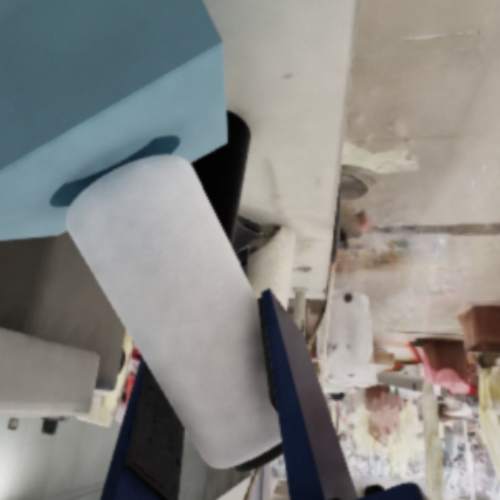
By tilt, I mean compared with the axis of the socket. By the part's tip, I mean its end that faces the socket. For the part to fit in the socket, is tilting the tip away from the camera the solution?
No
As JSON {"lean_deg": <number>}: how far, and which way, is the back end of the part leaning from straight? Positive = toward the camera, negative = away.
{"lean_deg": 13}
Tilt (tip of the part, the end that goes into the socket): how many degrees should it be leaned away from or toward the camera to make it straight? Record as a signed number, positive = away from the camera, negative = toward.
-13°
